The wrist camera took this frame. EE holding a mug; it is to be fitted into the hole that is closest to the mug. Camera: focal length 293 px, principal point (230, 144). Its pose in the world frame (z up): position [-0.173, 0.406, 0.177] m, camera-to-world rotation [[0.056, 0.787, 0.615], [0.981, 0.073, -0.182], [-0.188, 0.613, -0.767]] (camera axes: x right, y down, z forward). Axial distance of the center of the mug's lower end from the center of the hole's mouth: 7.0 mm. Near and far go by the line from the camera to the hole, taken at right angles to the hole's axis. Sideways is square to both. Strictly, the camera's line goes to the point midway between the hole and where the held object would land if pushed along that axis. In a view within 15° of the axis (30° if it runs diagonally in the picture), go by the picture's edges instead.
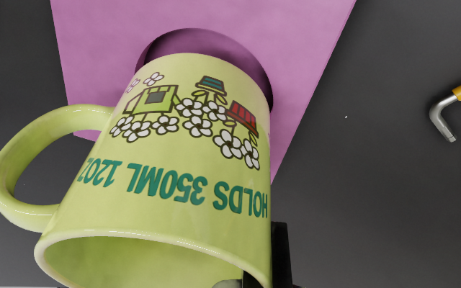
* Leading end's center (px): (198, 115)
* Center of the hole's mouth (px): (201, 101)
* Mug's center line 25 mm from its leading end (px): (190, 146)
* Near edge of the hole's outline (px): (233, 39)
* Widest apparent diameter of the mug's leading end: 144 px
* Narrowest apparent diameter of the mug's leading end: 105 px
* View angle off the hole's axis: 34°
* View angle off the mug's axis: 43°
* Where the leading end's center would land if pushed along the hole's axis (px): (201, 109)
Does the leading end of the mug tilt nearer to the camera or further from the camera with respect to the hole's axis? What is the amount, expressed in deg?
5° nearer
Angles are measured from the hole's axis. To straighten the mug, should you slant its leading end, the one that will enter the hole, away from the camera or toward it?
away
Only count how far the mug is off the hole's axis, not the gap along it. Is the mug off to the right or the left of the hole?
It's off to the right.
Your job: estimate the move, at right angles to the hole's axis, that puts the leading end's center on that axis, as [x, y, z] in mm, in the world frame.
[-5.8, 0.6, 0.0]
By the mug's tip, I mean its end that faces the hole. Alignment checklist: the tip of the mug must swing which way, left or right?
right
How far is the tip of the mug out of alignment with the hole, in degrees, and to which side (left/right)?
9 degrees, left
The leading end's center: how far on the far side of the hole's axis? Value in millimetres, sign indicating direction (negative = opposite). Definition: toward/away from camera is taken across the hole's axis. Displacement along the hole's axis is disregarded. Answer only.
5
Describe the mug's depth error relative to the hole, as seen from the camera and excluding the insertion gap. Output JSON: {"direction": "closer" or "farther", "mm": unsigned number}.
{"direction": "farther", "mm": 5}
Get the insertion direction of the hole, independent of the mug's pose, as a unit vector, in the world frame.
[0.00, 0.00, -1.00]
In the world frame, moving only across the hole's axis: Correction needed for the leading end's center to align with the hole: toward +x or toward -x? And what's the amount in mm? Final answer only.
6 mm -x
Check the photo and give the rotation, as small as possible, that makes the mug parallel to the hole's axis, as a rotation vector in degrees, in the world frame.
[5, -9, 0]
